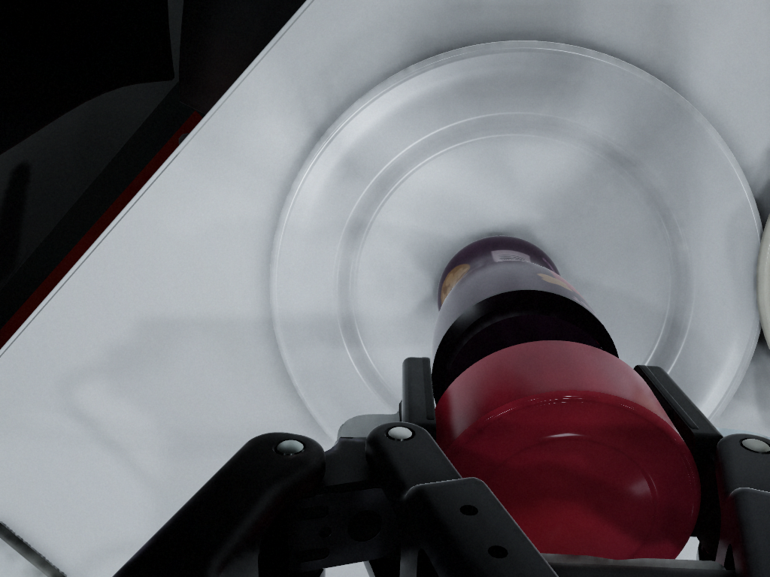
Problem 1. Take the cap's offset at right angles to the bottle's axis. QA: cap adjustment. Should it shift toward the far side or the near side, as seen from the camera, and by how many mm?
Near side, 0.8 mm
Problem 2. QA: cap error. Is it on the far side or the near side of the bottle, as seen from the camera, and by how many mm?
Far side, 0.8 mm
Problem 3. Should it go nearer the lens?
Yes
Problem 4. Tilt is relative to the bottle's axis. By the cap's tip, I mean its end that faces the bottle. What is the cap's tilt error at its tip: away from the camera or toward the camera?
The tip is off by 9° toward the camera.
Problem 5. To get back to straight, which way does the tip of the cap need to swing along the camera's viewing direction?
Away from the camera
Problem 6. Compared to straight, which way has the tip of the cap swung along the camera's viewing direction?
Toward the camera
